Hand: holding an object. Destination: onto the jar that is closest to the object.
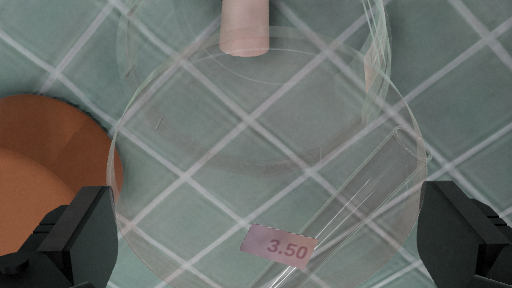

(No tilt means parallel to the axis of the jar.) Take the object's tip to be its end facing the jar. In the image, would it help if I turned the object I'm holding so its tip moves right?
Yes
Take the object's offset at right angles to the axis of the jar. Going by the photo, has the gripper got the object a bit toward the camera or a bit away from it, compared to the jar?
A bit away from the camera, 18.6 mm.
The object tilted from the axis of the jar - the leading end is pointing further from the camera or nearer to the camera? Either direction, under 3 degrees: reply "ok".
Further
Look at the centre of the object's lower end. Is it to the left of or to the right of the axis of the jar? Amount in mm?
10.9 mm right
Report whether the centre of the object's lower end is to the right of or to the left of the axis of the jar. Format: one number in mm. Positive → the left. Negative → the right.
-10.9
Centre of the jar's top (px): (249, 72)
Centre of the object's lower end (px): (266, 173)
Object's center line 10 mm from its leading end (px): (267, 194)
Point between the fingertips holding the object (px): (267, 210)
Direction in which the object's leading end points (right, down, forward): [-0.02, -0.47, 0.88]
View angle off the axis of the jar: 27 degrees
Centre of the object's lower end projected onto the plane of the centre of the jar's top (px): (273, 134)
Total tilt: 10 degrees
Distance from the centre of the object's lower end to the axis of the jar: 21.6 mm
